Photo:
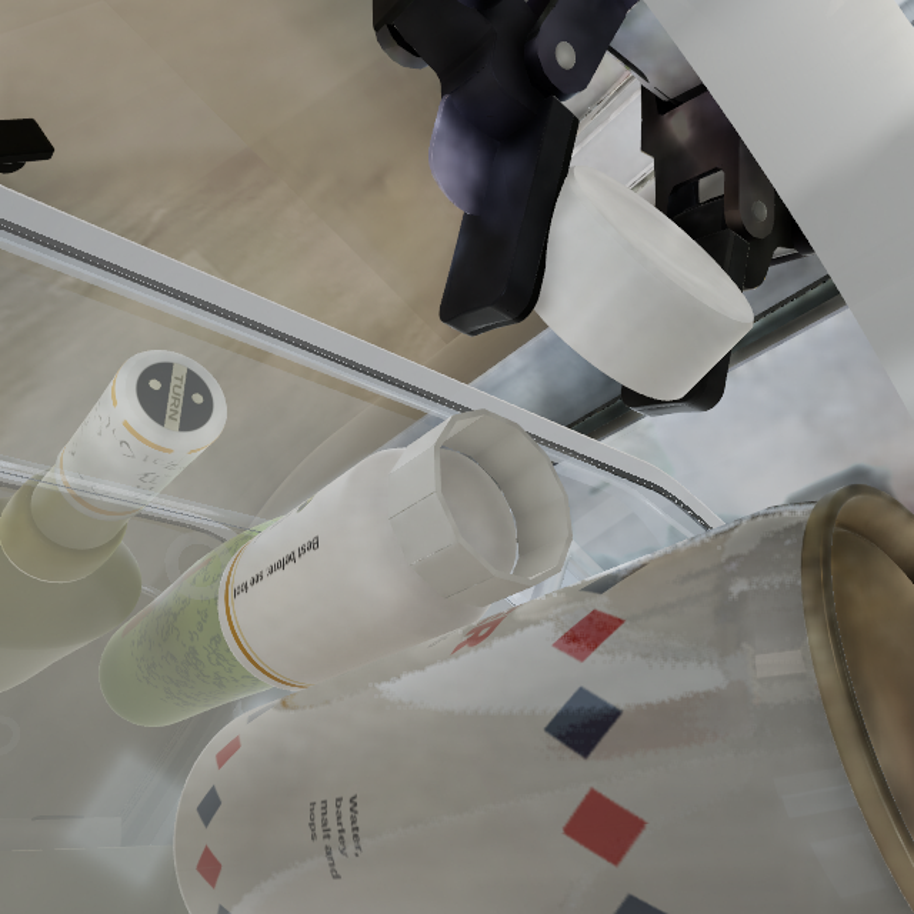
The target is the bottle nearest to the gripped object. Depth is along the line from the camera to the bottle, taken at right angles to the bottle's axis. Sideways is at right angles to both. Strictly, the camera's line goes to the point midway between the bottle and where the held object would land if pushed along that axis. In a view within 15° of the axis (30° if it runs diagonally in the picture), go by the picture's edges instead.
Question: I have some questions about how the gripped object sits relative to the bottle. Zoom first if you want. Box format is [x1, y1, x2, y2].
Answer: [170, 120, 720, 670]
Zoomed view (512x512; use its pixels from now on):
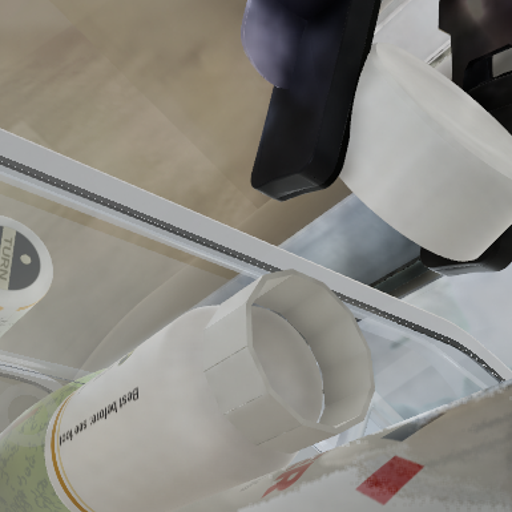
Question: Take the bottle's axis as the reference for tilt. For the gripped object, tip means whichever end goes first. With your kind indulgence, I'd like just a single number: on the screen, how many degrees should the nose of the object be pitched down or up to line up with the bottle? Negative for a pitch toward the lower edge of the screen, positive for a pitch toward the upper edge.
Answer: +15°
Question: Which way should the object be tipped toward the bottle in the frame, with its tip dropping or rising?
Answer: rising
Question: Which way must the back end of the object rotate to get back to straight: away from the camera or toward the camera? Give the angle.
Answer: Toward the camera, 8°
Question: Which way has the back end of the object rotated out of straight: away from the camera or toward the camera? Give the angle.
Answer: Away from the camera, 8°
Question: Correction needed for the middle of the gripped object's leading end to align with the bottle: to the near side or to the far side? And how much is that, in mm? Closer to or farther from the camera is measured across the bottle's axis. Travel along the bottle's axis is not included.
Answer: 16.5 mm to the near side
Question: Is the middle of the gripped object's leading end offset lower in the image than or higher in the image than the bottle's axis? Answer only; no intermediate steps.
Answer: Higher
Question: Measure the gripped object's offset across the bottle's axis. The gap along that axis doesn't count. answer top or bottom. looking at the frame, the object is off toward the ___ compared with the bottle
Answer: top
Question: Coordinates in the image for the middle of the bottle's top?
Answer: x=314, y=348
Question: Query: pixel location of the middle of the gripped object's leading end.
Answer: x=398, y=184
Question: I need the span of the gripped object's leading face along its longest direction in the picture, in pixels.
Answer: 216
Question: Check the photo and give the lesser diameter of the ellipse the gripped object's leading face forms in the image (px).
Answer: 66
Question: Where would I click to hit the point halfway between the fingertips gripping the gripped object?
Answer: x=384, y=239
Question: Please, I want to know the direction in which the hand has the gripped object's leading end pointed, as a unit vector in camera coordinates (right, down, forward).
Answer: [-0.55, 0.64, 0.53]
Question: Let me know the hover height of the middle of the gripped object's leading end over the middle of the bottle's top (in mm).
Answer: 28.3
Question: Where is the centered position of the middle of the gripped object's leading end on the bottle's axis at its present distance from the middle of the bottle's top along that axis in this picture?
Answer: x=416, y=293
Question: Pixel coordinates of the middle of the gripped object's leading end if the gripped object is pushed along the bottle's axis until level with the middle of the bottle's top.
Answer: x=306, y=246
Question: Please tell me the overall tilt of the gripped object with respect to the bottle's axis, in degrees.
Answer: 17
